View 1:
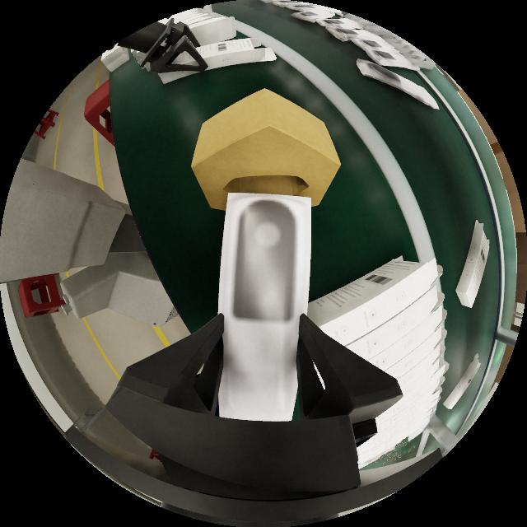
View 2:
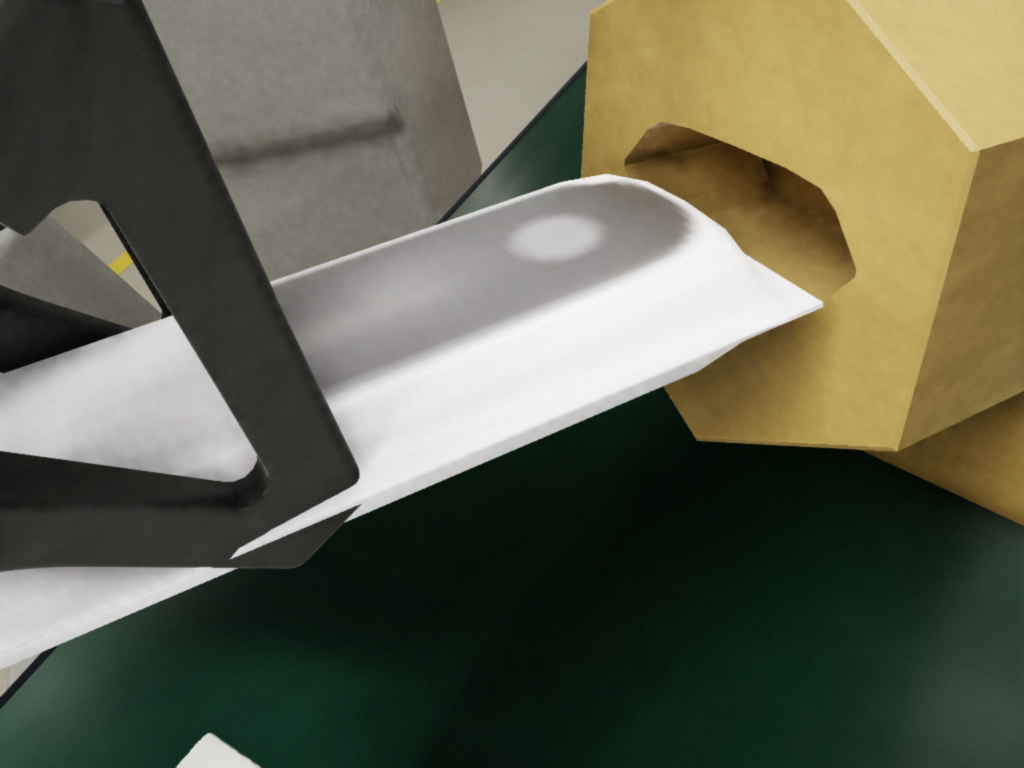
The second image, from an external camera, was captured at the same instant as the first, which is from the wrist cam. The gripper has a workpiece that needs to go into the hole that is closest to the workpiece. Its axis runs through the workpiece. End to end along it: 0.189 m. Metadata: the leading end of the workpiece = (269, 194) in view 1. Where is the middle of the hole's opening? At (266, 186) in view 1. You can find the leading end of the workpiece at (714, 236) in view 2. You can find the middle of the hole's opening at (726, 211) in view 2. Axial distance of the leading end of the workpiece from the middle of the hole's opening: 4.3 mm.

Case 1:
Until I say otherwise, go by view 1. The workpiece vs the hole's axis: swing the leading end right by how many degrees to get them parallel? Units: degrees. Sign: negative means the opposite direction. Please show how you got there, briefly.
Leading end at (269, 194)
50 mm back along its center line: (265, 272)
If it were straight, that would be at (274, 271)
The difference has a component of 9.8 px left
At about 1.74 px/mm, that's 9.8 / 1.74 = 5.6 mm
Its back end leans asin(5.6 / 50) = 6° that way, so its leading end points right
So: -6
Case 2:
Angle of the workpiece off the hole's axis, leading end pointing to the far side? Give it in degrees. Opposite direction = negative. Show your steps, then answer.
If it were straight, the workpiece would be seen about 56° from end-on
It's seen about 64° from end-on
Its back end leans 64 - 56 = 8° to the far side, so its leading end points to the near side
So: -8
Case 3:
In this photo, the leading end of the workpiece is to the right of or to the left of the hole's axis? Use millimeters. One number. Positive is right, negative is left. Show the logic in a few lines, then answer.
Leading end at (269, 194), hole at (266, 186)
Gap along the axis ≈ 4.3 mm
Pushed straight in, it lands at (269, 189)
Its miss has a component of 2.8 px right
Scale that way ≈ 1.55 px/mm
Offset = 2.8 / 1.55 = 1.8 mm
So: 1.8
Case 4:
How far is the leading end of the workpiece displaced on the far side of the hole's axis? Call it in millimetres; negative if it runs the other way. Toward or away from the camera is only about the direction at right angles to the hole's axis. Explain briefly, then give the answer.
View 1: leading end at (269, 194), hole at (266, 186)
View 2: leading end at (714, 236), hole at (726, 211)
Let g be the gap along the axis, d the offset away from view 1's camera, and s the offset to the right in view 1
s ≈ 1.8 mm
In view 1 it looks 5.2 mm out along the axis: 0.81 g + 0.59 d - 0.01 s = 5.2
In view 2 it looks 3.4 mm across the axis (down is positive): 0.89 d + 0.46 s = 3.4
Solving: g = 4.3 mm, d = 2.9 mm
So: 2.9
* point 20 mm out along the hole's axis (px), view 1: (268, 213)
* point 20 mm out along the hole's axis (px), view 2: (635, 238)
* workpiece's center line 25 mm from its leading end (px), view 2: (586, 285)
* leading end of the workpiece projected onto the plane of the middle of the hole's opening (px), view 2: (733, 231)
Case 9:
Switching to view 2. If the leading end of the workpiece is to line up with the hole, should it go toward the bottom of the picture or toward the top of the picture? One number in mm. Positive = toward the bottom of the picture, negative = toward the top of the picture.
-3.4
